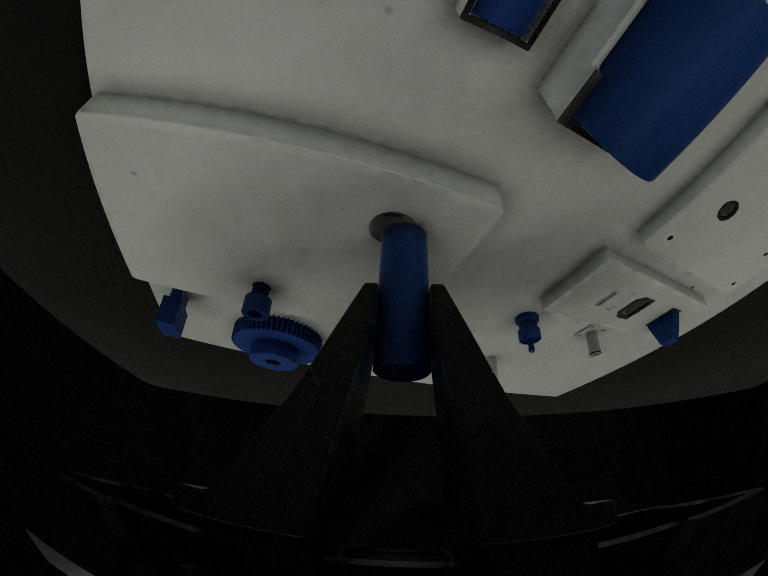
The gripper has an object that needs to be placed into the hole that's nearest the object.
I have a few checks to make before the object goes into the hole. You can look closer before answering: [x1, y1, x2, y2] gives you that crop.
[260, 110, 540, 390]
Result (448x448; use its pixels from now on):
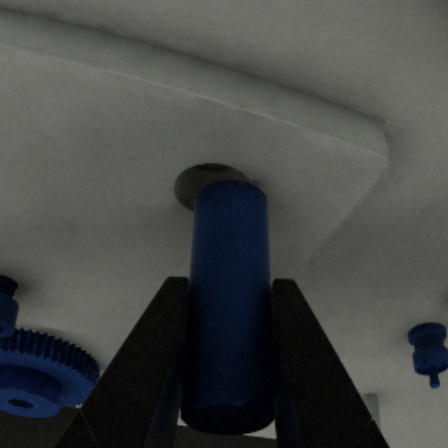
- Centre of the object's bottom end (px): (231, 203)
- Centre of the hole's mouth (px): (212, 190)
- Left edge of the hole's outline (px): (173, 189)
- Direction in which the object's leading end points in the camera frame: [0.04, -0.83, 0.55]
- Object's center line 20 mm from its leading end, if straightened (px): (229, 280)
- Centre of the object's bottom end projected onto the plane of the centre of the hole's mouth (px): (231, 197)

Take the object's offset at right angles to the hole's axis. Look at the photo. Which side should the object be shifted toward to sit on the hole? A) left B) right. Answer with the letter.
A

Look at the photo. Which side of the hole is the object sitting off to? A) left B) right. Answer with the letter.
B

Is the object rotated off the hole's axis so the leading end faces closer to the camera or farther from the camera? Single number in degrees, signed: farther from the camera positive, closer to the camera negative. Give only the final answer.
1

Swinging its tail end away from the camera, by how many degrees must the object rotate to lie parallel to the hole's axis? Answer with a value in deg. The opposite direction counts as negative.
1

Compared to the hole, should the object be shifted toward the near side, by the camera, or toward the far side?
Toward the near side, 2.1 mm.

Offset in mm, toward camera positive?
-2.1 mm
